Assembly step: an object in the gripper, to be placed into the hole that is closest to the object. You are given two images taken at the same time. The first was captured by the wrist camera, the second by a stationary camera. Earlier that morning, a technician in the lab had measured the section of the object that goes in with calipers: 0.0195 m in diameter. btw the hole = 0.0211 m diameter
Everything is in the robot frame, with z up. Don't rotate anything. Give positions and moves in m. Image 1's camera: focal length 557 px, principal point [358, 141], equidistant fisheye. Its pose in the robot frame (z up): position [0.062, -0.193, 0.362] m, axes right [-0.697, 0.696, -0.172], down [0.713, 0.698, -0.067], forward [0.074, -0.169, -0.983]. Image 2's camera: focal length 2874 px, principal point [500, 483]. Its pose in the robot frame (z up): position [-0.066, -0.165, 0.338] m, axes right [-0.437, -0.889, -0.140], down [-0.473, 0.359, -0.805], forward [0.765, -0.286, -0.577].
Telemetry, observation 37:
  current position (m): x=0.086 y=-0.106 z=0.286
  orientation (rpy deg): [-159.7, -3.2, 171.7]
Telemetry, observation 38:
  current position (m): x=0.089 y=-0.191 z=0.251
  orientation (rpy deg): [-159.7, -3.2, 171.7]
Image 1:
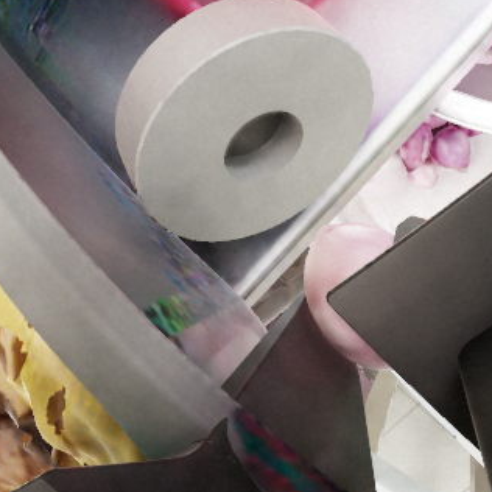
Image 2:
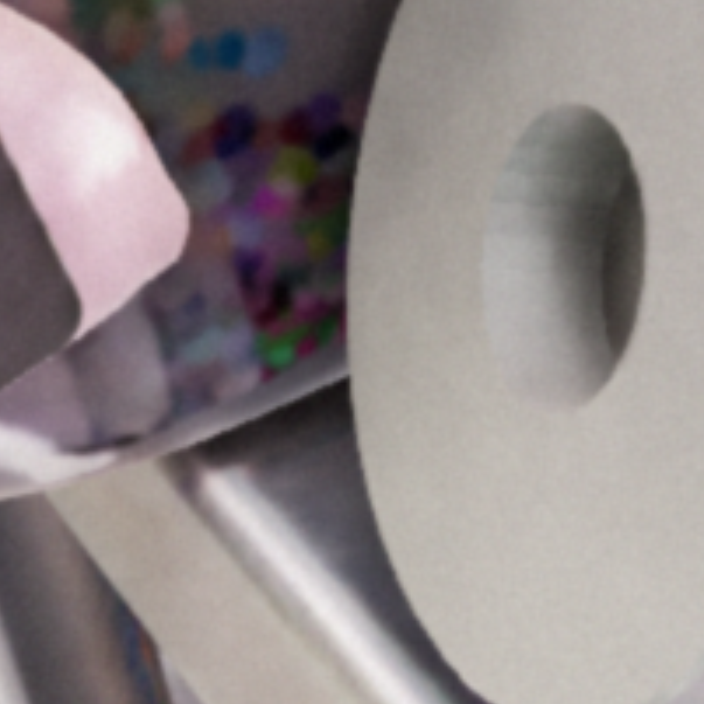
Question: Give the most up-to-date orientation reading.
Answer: [-159.7, -3.2, 171.7]

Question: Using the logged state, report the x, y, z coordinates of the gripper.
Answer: x=0.089 y=-0.191 z=0.251

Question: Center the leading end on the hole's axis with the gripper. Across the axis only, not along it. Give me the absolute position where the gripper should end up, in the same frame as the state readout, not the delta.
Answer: x=0.089 y=-0.191 z=0.251

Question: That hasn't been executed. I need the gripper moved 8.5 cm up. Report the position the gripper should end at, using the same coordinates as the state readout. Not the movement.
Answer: x=0.089 y=-0.191 z=0.336
